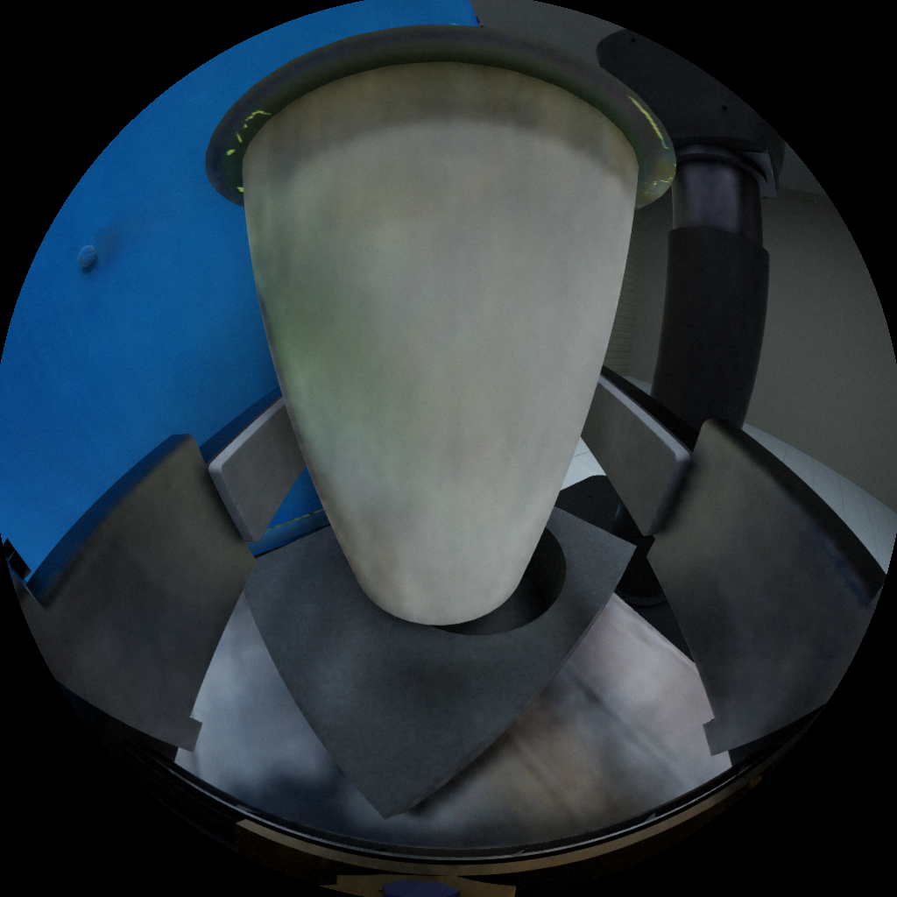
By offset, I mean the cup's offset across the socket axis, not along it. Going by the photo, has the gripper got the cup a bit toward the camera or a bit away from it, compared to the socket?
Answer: A bit toward the camera, 4 mm.
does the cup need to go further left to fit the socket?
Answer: no
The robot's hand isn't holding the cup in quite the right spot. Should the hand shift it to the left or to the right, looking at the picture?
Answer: It should shift it to the right.
